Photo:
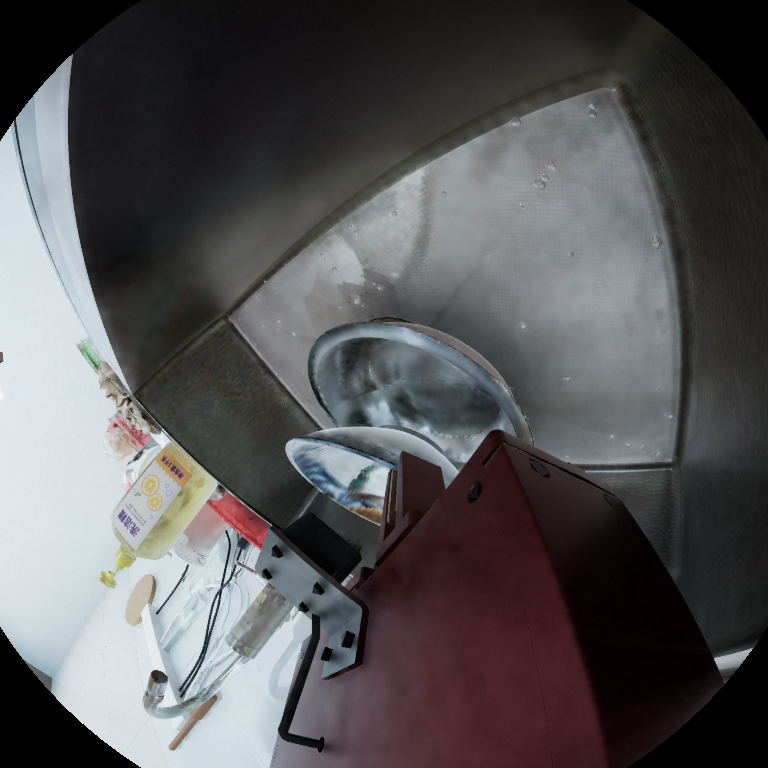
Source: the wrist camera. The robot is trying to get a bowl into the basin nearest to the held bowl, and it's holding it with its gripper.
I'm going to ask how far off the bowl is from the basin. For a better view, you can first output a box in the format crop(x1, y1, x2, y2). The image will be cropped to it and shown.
crop(320, 190, 730, 600)
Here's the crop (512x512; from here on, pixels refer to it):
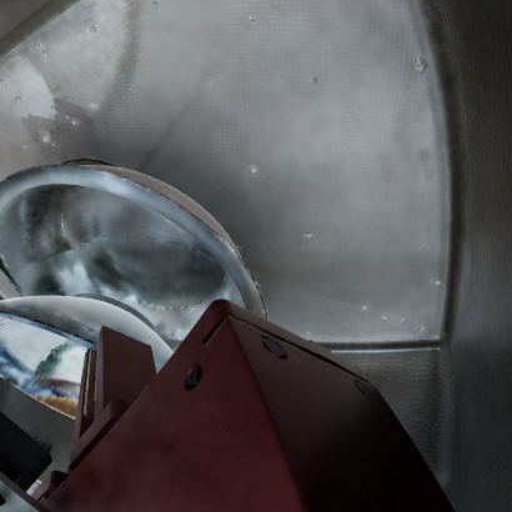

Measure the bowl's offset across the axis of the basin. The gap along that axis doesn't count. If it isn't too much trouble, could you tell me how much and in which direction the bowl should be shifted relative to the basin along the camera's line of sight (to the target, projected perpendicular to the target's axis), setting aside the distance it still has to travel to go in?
10.7 mm away from the camera

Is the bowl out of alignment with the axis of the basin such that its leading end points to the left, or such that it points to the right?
Left
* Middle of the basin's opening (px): (110, 297)
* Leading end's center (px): (111, 323)
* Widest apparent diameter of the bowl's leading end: 99 px
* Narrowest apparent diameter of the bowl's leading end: 43 px
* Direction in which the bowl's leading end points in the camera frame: [0.41, -0.72, 0.56]
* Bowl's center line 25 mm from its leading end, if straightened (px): (93, 354)
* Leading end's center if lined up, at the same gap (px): (96, 322)
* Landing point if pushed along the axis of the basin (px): (126, 297)
